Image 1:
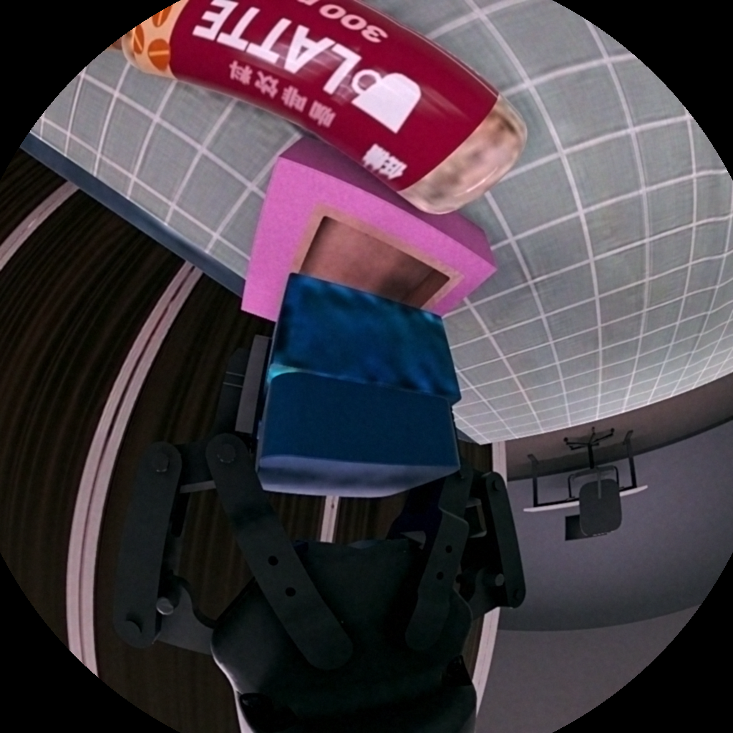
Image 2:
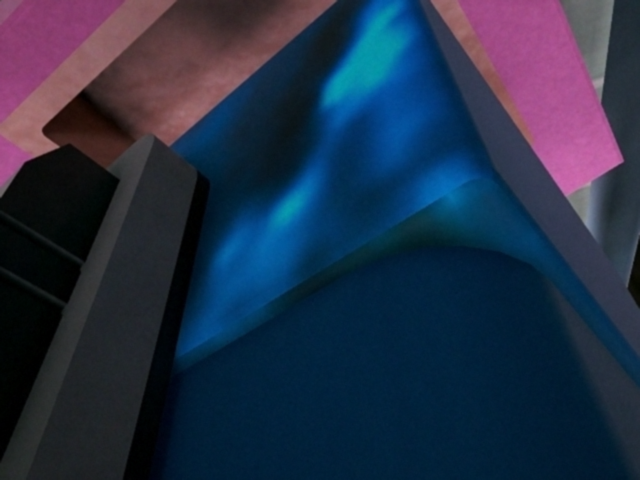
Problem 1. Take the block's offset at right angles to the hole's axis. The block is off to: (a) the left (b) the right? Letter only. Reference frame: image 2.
b
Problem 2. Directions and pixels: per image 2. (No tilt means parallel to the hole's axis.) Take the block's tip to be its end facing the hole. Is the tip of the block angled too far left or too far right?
Too far right
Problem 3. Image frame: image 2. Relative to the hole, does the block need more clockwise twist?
Yes.
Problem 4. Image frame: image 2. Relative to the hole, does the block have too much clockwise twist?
No.
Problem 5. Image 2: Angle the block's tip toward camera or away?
toward
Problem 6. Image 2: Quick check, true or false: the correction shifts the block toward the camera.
True
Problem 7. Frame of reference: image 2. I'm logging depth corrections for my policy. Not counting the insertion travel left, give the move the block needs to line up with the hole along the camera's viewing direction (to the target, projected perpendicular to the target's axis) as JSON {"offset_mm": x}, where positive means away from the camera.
{"offset_mm": -1.8}
